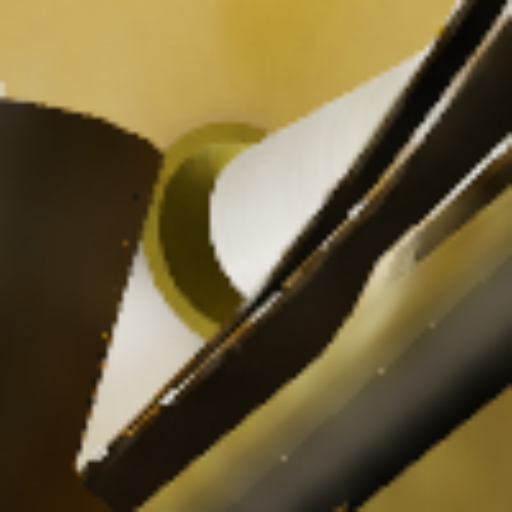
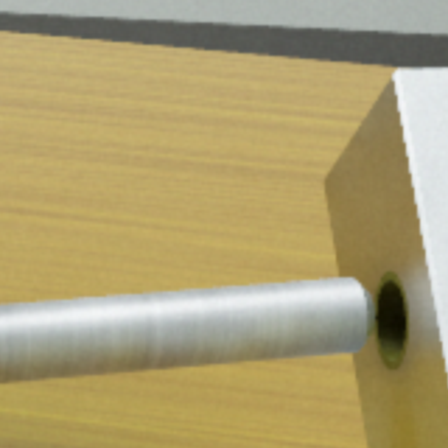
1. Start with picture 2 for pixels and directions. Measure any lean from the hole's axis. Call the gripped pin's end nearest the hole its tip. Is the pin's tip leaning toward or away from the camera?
It's leaning away from the camera.

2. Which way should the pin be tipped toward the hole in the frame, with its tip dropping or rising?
dropping

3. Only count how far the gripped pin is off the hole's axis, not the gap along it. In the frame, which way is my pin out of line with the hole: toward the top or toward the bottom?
top

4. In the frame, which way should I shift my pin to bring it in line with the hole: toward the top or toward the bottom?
bottom
